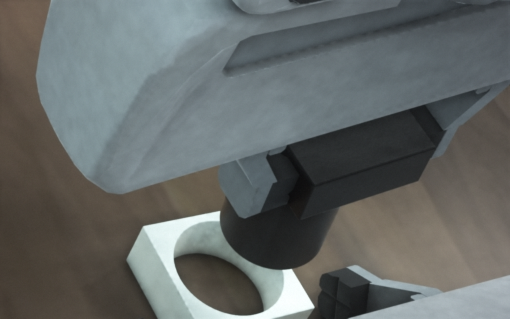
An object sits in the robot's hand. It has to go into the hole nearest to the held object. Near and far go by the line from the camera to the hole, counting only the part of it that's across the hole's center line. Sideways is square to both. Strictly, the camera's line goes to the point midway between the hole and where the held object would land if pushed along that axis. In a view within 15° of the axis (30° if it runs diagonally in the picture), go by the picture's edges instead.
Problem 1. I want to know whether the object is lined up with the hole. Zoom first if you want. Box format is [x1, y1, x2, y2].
[130, 49, 400, 319]
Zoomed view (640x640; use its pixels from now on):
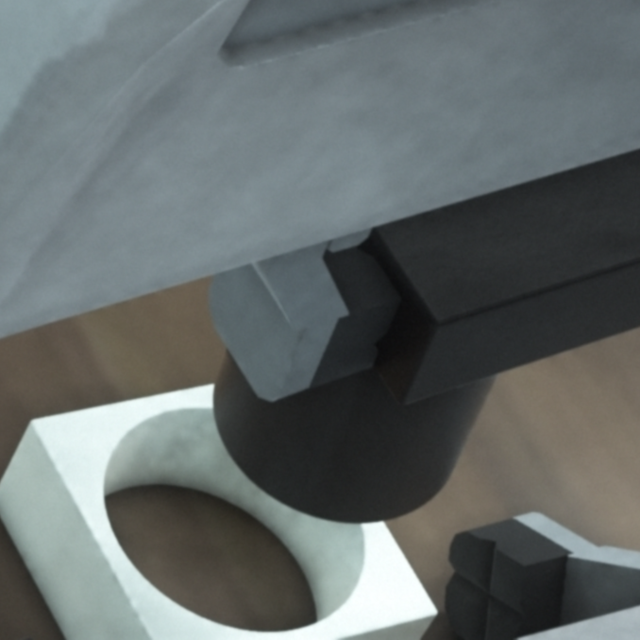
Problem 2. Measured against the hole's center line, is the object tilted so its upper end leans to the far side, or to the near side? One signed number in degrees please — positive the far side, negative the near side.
-7
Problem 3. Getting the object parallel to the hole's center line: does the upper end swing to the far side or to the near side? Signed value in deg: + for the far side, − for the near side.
7
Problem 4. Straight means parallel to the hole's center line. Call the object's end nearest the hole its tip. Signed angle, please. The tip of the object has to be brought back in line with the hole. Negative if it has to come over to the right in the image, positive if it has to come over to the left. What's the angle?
5°
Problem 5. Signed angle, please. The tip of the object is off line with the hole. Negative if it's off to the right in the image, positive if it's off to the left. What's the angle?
-5°
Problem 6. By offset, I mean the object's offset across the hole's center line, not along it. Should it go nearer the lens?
No
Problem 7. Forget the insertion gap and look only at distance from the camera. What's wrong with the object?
Too close to the camera.
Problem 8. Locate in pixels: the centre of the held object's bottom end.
[335, 419]
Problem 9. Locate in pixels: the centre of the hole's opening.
[235, 516]
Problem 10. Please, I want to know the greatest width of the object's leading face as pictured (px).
255 px
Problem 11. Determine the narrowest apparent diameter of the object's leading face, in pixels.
197 px
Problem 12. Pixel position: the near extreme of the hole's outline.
[181, 606]
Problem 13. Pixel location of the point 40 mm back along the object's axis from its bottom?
[410, 243]
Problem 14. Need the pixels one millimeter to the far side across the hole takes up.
4.9
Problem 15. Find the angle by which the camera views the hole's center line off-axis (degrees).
44°
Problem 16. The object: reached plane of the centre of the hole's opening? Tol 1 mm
no
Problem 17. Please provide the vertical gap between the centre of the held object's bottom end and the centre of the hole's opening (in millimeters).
30.5 mm
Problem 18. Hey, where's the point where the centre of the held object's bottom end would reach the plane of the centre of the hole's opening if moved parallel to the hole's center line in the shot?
[259, 547]
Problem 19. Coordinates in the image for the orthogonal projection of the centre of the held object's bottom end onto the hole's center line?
[310, 388]
